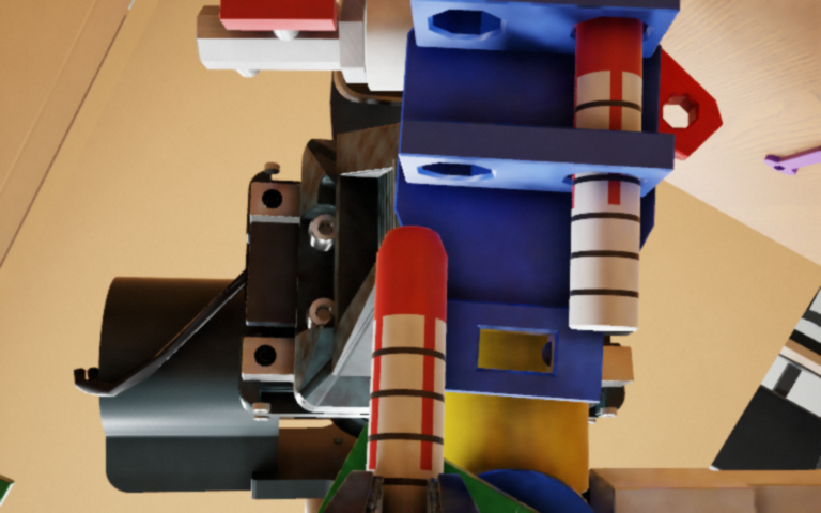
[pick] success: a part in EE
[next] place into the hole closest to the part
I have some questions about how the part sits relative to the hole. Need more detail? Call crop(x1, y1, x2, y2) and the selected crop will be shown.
crop(240, 70, 660, 490)
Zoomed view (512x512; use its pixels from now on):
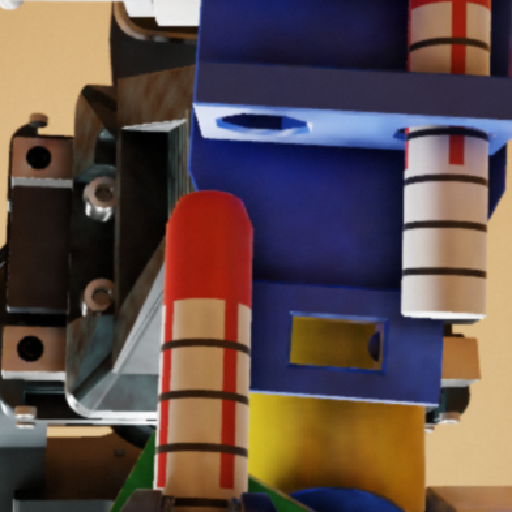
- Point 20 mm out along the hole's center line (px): (254, 302)

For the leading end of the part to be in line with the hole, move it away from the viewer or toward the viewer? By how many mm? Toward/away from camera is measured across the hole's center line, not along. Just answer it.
6.2 mm away
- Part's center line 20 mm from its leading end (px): (204, 388)
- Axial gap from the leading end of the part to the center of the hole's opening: 9.8 mm
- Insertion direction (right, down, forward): [0.06, -0.99, 0.11]
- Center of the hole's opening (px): (264, 124)
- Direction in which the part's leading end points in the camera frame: [0.03, -0.94, 0.34]
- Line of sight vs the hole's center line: 78 degrees
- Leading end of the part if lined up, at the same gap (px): (259, 211)
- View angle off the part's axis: 69 degrees
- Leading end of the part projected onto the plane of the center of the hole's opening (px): (215, 109)

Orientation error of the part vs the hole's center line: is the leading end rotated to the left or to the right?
Left

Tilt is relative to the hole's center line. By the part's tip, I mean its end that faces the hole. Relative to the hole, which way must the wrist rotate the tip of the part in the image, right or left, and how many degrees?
Right, 2 degrees

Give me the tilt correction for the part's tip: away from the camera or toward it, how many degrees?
Toward the camera, 13°

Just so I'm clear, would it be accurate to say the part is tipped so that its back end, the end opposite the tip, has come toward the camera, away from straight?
Yes
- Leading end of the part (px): (210, 200)
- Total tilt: 13 degrees
